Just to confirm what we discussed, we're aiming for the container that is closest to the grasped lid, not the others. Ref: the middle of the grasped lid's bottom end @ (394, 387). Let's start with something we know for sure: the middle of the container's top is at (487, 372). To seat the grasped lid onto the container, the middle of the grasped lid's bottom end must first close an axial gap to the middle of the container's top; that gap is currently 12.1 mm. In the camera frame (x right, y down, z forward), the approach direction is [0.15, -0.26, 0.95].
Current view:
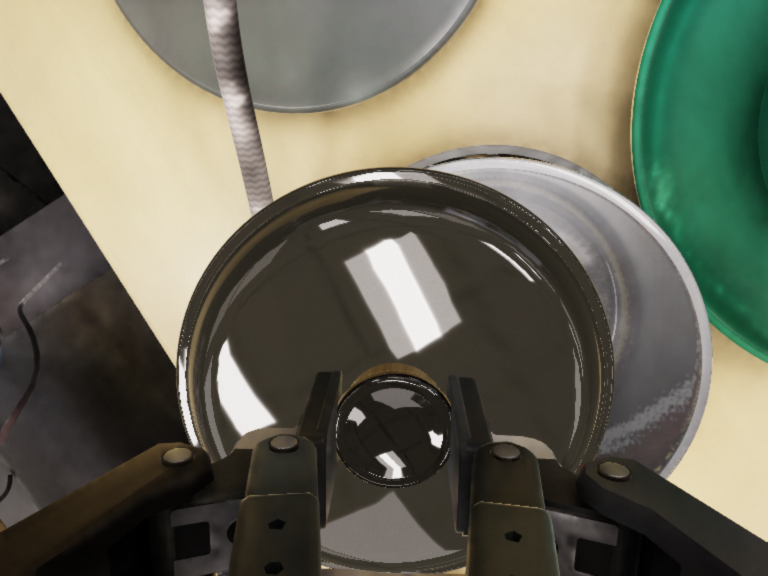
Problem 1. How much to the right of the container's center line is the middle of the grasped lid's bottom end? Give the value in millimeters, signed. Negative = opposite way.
-26

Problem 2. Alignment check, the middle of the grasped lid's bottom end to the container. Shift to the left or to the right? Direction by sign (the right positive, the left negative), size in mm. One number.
26

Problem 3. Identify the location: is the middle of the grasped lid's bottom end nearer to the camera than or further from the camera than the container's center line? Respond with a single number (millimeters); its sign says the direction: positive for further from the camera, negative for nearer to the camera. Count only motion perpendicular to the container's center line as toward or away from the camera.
4

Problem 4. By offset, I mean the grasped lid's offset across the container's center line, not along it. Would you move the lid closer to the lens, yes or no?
Yes

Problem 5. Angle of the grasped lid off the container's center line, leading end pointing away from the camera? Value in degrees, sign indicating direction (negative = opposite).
2

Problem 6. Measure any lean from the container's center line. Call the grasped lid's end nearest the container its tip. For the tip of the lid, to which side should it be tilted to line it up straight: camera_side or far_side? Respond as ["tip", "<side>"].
["tip", "camera_side"]

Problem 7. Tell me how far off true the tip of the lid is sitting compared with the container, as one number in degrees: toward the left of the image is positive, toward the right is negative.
8°

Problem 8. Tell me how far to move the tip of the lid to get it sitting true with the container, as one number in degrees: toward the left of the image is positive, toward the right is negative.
-8°

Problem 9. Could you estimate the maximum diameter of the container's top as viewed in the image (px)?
430 px

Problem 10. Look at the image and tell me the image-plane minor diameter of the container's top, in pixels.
394 px

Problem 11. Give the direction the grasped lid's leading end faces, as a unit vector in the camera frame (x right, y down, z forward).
[0.02, -0.24, 0.97]

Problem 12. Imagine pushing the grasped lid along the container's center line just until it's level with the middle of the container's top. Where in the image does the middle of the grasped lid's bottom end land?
(399, 370)

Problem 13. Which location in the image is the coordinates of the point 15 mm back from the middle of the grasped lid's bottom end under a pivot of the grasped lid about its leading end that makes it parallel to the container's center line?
(386, 410)
